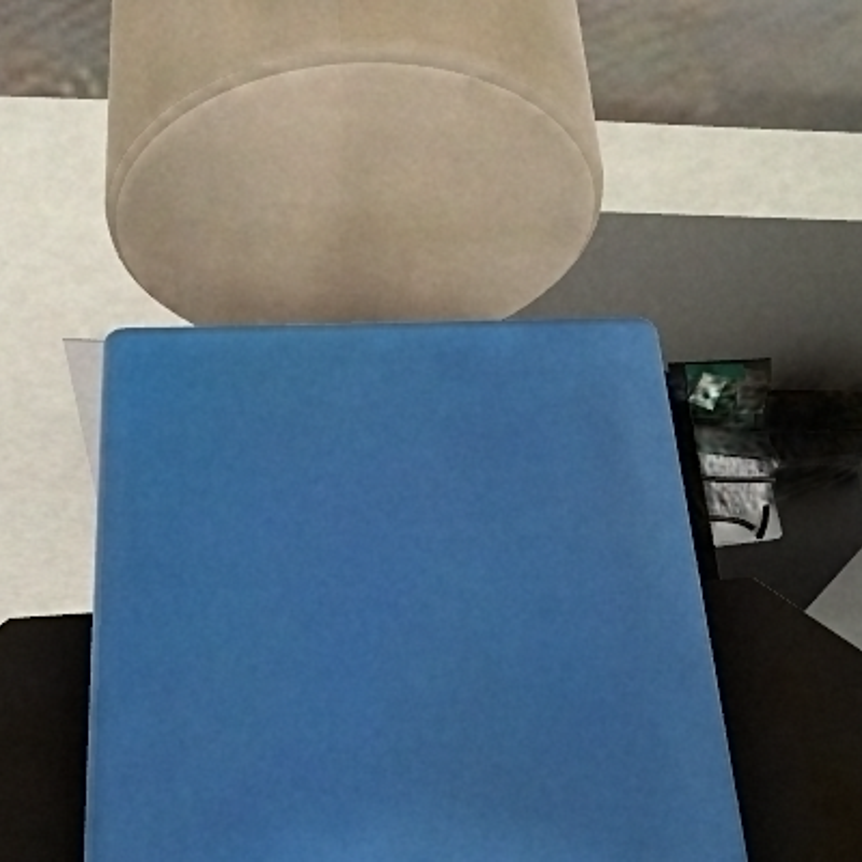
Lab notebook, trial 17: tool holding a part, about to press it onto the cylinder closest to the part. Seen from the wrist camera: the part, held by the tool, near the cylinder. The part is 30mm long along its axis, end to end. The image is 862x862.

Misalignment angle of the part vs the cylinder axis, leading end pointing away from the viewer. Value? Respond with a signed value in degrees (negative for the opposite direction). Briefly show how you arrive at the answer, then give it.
Leading end at x=369, y=458
20 mm back along its center line: x=390, y=810
If it were straight, that would be at x=390, y=810
The difference has a component of 0.1 px toward the viewer
At about 5.85 px/mm, that's 0.1 / 5.85 = 0.0 mm
Its back end leans asin(0.0 / 20) = 0° that way
Answer: 0
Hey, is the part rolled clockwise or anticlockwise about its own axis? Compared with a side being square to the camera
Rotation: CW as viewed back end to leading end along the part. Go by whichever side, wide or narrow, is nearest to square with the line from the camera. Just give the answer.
clockwise
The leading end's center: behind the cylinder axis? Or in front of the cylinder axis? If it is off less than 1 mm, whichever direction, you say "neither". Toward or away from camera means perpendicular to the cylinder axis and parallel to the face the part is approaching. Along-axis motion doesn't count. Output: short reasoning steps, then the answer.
Leading end at x=369, y=458, cylinder at x=355, y=231
Gap along the axis ≈ 14.5 mm
Pushed straight on, it lands at x=356, y=248
Its miss has a component of 17.6 px away from the viewer
Scale that way ≈ 10.02 px/mm
Offset = 17.6 / 10.02 = 1.8 mm
Answer: behind
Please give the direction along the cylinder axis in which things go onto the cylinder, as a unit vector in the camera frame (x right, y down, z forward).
[-0.04, -0.87, 0.50]
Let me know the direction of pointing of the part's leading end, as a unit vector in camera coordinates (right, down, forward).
[-0.04, -0.87, 0.50]
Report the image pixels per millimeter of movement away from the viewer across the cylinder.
10.2
